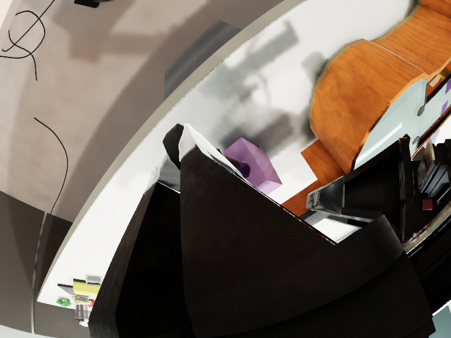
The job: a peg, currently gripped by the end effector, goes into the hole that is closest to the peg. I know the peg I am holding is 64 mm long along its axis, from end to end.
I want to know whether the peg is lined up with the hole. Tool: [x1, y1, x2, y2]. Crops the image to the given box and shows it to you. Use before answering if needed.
[190, 100, 290, 200]
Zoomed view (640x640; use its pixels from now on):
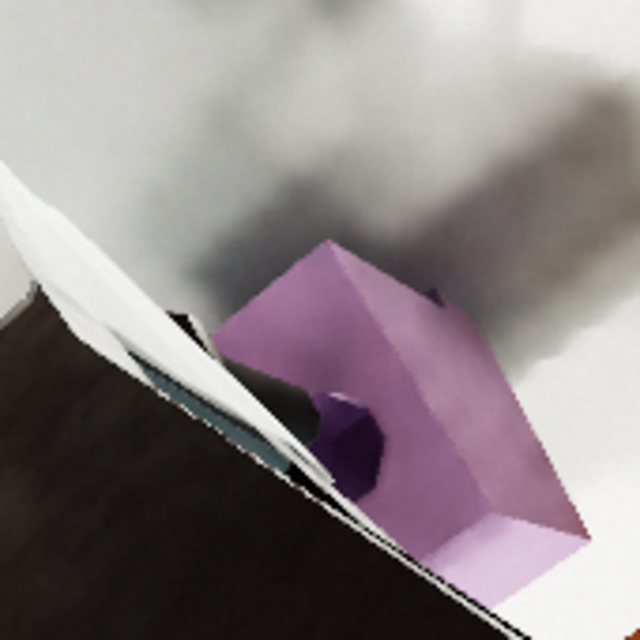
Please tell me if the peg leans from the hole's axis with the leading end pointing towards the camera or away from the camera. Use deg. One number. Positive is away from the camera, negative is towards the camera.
6
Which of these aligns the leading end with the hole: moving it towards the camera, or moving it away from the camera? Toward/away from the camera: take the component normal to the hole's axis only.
towards
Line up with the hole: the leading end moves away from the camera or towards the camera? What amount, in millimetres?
3 mm towards
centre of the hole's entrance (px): (328, 452)
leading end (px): (300, 425)
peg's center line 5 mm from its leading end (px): (280, 419)
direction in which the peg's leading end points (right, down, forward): [0.45, 0.12, 0.89]
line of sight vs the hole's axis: 29°
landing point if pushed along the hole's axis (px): (309, 428)
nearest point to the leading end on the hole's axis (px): (318, 450)
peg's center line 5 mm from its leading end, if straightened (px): (275, 417)
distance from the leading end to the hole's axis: 4 mm
